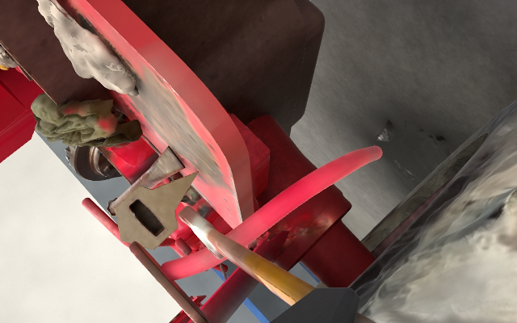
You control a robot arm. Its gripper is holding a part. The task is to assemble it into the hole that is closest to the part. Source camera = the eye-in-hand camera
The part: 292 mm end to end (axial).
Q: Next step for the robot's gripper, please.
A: Swing the part's rear end 5° left and 3° toward the top of the picture, pivoting on its leading end. Move the part 26 mm left and 4 mm toward the bottom of the picture. Then push it straight in.
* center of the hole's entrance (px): (146, 218)
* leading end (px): (198, 229)
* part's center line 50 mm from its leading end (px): (219, 242)
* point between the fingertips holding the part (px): (358, 312)

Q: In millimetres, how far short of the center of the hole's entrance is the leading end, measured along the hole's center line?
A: Hard to tell when looking along the axis: probably 193 to 245 mm. A side view would settle it.
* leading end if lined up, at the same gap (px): (152, 238)
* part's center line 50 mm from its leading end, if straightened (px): (210, 237)
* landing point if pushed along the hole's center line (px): (173, 213)
